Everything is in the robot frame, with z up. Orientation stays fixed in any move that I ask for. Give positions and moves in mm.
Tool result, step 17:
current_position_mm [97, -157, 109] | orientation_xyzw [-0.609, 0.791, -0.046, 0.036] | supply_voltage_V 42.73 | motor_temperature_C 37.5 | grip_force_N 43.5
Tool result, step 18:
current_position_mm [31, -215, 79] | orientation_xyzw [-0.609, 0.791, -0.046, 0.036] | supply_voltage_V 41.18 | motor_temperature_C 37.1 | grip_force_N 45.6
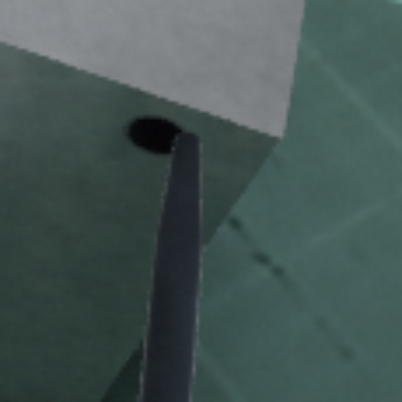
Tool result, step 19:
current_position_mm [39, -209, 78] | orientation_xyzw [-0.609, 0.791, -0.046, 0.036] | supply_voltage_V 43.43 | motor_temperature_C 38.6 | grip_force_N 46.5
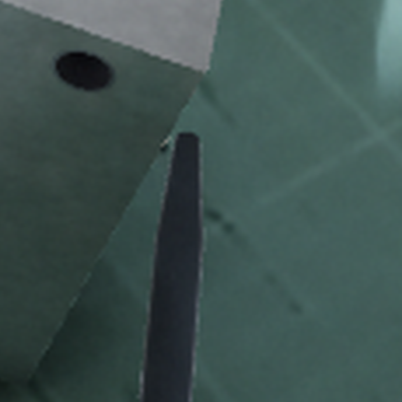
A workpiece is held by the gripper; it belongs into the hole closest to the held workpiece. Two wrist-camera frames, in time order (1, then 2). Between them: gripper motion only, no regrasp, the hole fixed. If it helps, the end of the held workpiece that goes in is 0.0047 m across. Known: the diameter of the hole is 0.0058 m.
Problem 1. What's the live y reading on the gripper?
-209
